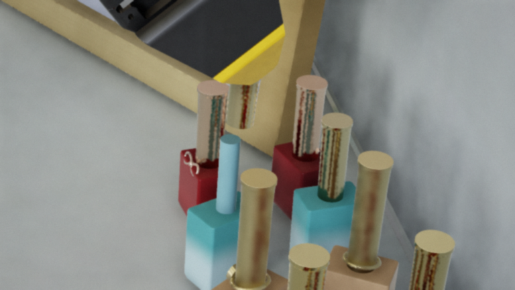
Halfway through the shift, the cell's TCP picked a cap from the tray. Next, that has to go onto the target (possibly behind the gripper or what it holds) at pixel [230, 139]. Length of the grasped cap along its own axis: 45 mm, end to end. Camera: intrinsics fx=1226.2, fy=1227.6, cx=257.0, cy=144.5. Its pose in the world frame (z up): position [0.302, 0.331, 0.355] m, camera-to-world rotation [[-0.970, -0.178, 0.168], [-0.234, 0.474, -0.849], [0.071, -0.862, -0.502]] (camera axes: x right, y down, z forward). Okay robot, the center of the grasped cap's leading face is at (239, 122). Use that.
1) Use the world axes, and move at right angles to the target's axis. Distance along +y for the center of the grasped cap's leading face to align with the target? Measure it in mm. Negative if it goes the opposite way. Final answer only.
-2.0
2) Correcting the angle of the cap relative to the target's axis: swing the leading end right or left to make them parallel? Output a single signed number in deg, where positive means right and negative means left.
+2
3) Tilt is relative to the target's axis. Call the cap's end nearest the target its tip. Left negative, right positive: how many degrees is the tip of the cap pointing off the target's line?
-2°
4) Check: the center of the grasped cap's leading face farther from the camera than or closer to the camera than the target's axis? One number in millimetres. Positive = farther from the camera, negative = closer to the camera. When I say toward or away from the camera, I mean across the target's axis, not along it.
-2.8
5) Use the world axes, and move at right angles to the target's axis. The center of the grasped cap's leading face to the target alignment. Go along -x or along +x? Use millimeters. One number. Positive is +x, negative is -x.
+4.0
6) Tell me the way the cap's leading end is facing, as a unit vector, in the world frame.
[0.03, 0.04, -1.00]
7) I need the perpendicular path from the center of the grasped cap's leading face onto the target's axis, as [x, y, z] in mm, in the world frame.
[4.0, -2.0, 0.0]
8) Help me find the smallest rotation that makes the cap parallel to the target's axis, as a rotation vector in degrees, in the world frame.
[-2, 2, 0]
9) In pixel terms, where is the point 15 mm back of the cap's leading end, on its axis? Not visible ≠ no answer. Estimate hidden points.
(243, 92)
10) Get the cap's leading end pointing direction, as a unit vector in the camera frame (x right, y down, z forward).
[-0.11, 0.88, 0.47]
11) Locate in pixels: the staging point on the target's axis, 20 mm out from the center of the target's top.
(233, 100)
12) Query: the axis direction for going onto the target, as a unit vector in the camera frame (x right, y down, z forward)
[-0.07, 0.86, 0.50]
